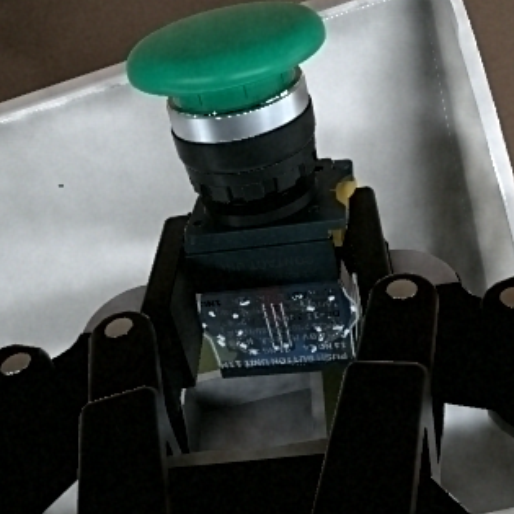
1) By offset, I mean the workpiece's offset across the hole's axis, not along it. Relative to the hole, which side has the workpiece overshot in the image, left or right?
Right
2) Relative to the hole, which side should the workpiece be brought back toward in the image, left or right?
Left
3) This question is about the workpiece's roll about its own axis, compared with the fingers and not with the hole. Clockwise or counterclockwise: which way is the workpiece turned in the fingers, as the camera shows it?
clockwise
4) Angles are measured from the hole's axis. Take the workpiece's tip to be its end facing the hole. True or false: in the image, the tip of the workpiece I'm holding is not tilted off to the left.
False
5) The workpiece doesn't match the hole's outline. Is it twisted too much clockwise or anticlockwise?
clockwise
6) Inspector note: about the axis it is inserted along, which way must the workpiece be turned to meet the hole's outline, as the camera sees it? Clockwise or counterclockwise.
counterclockwise
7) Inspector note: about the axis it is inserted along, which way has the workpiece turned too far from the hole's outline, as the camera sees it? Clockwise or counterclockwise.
clockwise
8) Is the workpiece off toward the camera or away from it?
away
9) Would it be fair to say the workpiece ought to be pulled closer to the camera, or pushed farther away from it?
pulled
